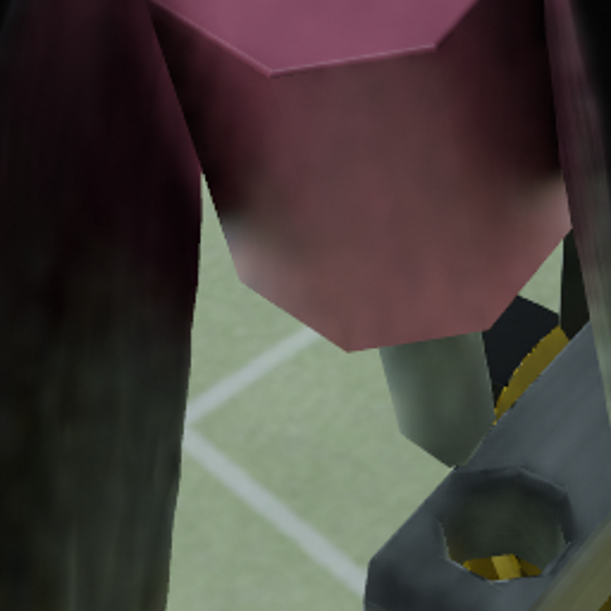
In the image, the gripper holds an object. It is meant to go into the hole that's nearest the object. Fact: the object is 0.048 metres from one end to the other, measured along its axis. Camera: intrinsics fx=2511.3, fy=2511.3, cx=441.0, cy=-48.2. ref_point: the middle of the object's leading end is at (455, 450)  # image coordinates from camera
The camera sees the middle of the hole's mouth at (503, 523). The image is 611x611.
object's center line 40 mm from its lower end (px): (359, 21)
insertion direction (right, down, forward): [-0.01, 0.82, 0.58]
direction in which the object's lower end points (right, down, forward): [0.10, 0.60, 0.80]
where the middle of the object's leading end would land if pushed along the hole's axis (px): (454, 478)
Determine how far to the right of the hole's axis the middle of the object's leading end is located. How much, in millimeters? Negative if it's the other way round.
-2.7
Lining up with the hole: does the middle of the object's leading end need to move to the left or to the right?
right
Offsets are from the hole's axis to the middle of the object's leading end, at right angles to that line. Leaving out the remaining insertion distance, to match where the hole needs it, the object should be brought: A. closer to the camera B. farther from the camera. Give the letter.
A
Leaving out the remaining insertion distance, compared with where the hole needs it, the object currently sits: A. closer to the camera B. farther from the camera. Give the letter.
B
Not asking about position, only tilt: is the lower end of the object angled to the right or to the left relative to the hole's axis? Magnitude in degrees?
right, 6°
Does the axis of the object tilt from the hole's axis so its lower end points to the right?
yes
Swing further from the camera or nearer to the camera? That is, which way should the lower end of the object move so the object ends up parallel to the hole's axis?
nearer
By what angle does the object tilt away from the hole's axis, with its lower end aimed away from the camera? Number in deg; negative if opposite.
18
